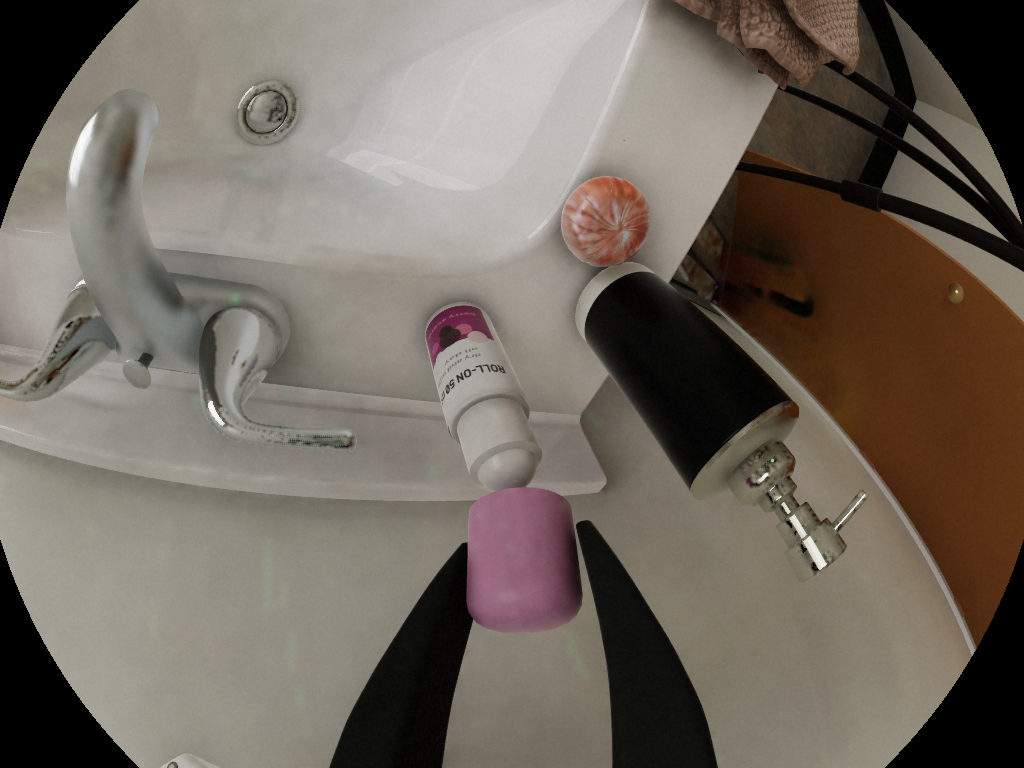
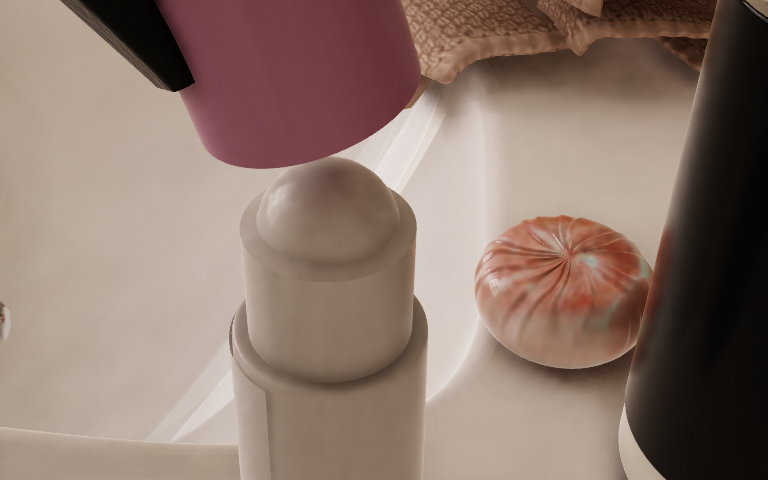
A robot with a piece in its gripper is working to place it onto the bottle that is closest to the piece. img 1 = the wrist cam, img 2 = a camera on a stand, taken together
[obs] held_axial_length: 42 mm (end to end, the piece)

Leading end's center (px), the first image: (520, 515)
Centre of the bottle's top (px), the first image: (515, 488)
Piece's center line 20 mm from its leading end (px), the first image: (523, 566)
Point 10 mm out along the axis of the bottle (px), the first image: (523, 510)
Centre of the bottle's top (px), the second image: (327, 170)
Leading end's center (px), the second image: (309, 98)
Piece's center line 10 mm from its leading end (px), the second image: (289, 44)
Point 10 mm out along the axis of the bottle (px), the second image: (326, 118)
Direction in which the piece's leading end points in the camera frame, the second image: [0.27, 0.75, 0.61]
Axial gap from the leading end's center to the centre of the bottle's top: 12 mm
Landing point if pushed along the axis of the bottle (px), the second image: (311, 163)
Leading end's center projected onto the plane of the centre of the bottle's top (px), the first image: (509, 487)

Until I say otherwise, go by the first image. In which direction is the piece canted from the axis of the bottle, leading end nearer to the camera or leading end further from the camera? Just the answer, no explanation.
Further

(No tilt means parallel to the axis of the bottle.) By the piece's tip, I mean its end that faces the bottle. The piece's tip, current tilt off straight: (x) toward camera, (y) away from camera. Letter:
y

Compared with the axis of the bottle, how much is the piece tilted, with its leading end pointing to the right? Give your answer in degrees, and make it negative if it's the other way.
15

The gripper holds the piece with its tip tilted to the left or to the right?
The tip is tilted to the right.

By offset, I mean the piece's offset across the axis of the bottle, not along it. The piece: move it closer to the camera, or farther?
Farther
